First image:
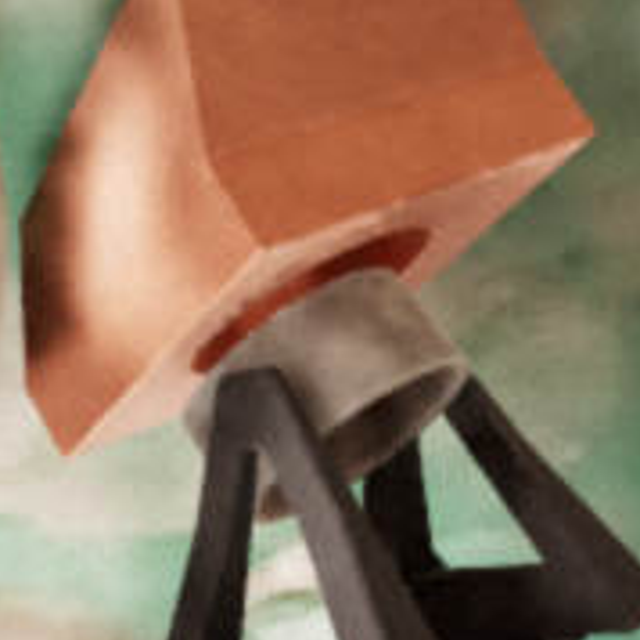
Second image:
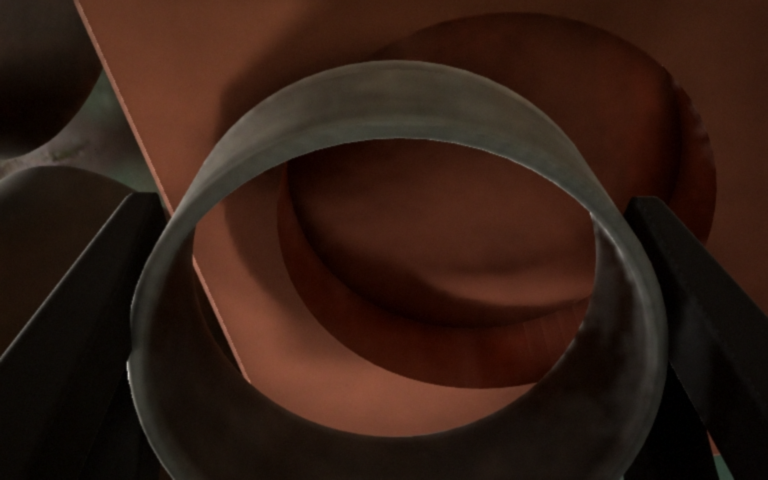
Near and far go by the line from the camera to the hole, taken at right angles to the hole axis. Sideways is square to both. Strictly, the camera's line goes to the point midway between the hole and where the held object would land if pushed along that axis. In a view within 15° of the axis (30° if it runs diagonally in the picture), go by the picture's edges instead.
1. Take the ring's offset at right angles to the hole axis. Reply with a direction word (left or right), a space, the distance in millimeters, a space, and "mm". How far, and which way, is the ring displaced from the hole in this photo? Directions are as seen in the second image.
left 15 mm
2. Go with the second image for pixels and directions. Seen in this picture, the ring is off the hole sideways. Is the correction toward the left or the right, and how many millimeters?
Toward the right, 15 mm
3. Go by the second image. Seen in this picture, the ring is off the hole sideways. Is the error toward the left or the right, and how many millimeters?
Toward the left, 15 mm
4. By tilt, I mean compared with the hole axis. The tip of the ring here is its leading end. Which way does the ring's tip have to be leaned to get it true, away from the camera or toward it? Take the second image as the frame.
Toward
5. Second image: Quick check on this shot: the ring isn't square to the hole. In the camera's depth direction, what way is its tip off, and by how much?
Away from the camera, 8°
